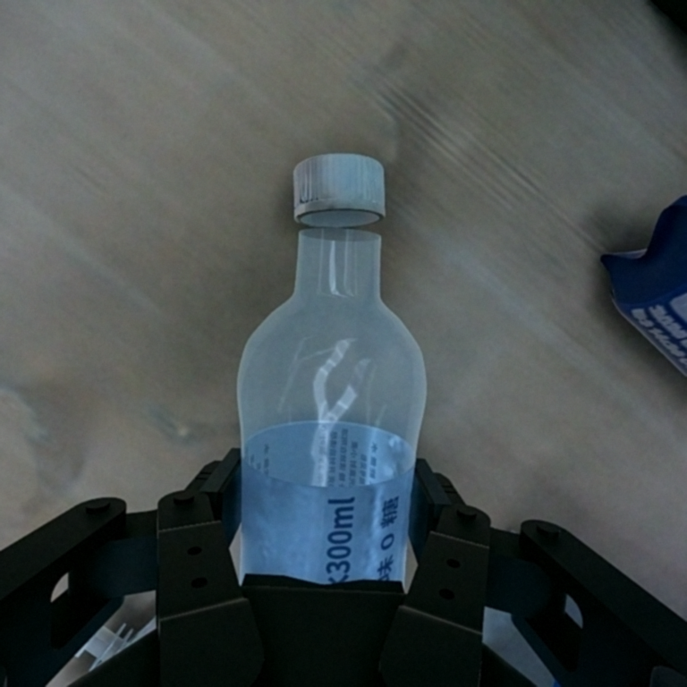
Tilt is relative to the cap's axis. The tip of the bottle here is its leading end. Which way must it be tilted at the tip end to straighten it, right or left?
left
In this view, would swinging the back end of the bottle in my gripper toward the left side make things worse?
Yes
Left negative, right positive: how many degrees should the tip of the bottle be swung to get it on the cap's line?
-5°
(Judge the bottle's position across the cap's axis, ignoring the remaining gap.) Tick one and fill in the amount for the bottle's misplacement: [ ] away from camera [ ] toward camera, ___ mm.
Toward camera, 15.5 mm
